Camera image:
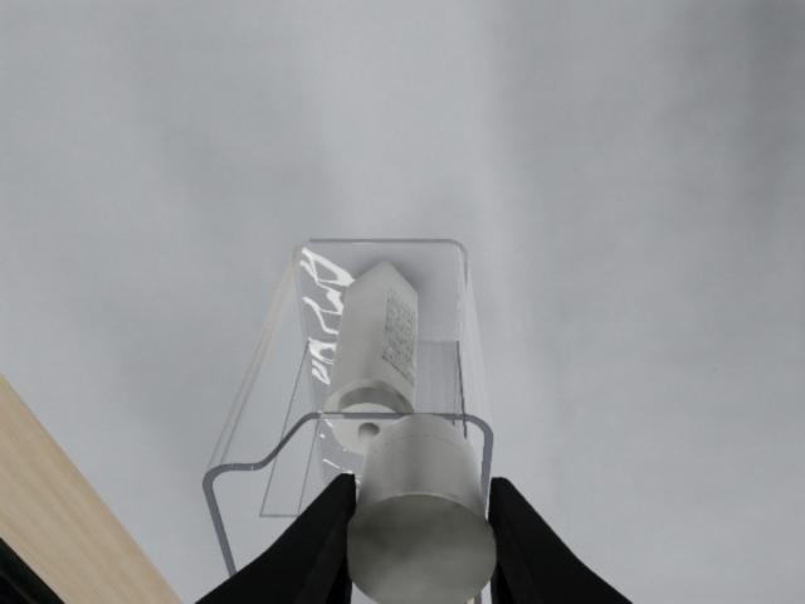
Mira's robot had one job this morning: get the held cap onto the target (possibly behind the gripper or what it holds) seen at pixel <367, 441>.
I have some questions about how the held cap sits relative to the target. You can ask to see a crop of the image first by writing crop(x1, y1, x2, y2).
crop(310, 280, 630, 600)
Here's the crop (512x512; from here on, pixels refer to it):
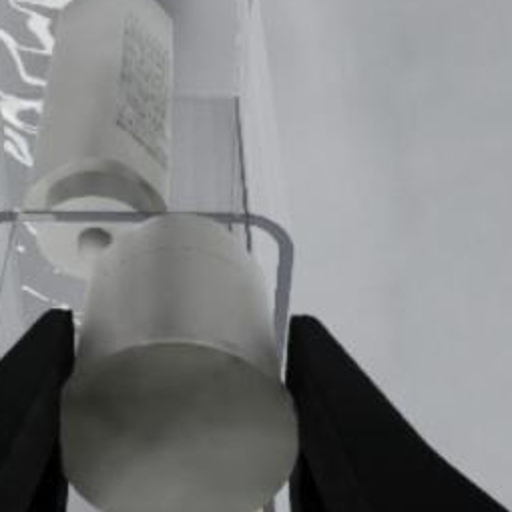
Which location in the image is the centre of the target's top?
(92, 257)
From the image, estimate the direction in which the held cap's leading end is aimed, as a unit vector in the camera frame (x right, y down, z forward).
[0.04, -0.36, 0.93]
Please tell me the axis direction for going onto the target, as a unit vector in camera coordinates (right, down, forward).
[0.03, -0.55, 0.83]
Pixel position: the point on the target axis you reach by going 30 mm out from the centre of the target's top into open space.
(74, 426)
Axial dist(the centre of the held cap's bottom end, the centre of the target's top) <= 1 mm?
no
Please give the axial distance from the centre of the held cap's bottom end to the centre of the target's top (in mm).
19.6 mm
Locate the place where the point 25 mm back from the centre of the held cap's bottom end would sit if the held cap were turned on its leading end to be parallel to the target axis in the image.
(176, 466)
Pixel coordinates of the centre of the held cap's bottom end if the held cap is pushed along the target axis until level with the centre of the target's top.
(178, 189)
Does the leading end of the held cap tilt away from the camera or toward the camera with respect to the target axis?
away
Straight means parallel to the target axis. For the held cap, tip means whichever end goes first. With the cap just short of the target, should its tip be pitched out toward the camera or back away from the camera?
Out toward the camera
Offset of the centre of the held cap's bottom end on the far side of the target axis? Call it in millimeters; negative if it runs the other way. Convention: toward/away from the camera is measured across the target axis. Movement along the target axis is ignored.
-15.6
